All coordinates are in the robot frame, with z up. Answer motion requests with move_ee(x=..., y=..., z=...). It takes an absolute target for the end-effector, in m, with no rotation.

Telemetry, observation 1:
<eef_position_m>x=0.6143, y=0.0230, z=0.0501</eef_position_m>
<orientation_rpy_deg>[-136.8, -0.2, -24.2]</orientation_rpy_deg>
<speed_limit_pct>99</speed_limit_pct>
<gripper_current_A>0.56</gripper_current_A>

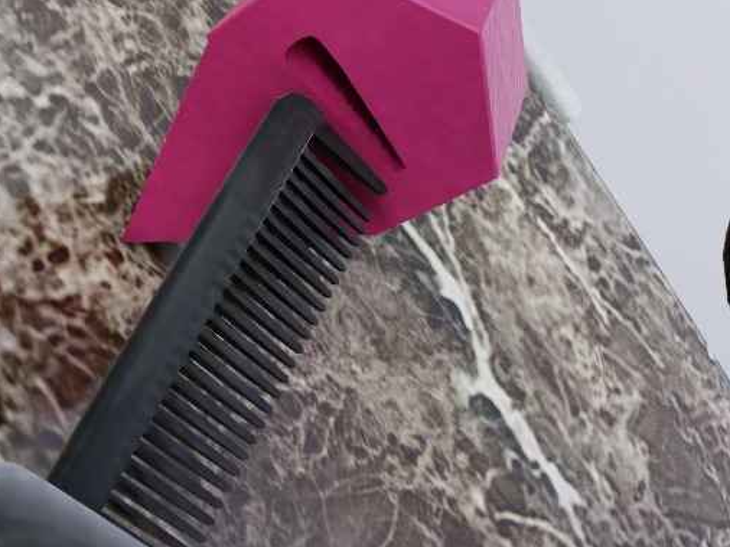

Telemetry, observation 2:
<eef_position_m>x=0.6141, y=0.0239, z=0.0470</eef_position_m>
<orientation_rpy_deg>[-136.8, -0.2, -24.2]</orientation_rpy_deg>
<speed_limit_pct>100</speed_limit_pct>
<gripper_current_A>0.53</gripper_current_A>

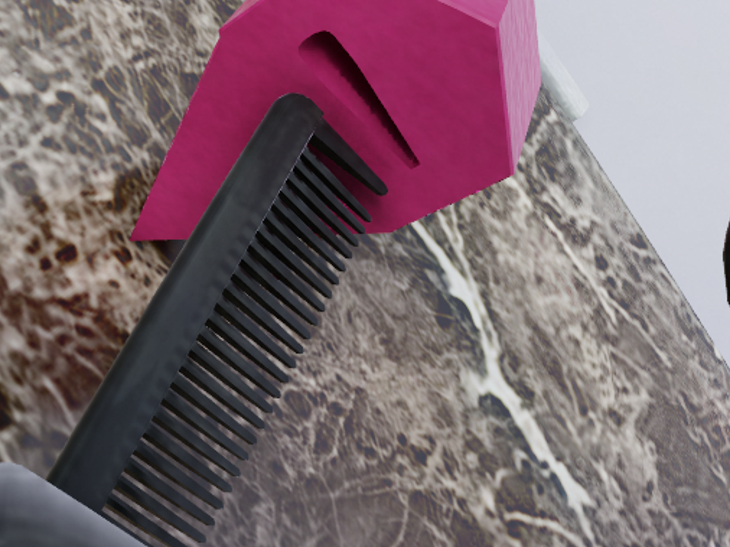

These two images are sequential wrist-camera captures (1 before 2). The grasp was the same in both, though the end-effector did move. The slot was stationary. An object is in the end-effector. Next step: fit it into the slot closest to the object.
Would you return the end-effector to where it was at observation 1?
move_ee(x=0.6143, y=0.0230, z=0.0501)
